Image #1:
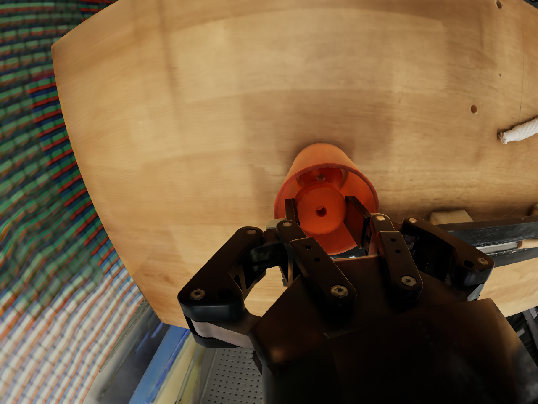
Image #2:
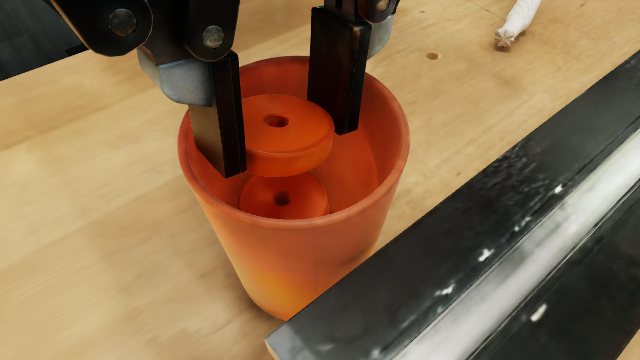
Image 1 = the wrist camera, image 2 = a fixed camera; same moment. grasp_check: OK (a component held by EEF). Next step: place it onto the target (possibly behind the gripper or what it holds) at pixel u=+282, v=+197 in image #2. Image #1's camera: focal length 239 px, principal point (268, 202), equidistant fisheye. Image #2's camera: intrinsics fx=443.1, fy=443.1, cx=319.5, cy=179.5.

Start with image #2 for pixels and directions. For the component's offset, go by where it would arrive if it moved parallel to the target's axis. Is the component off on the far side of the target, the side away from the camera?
No

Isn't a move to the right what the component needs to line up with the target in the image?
Yes

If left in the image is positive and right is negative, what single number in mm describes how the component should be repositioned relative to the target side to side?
-1 mm

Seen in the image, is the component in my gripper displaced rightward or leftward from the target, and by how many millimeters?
Leftward, 1 mm

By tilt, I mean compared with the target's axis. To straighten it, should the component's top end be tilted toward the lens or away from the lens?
Toward the lens, 12 degrees.

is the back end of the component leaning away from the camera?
yes

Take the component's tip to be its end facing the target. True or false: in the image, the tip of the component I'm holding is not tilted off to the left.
False
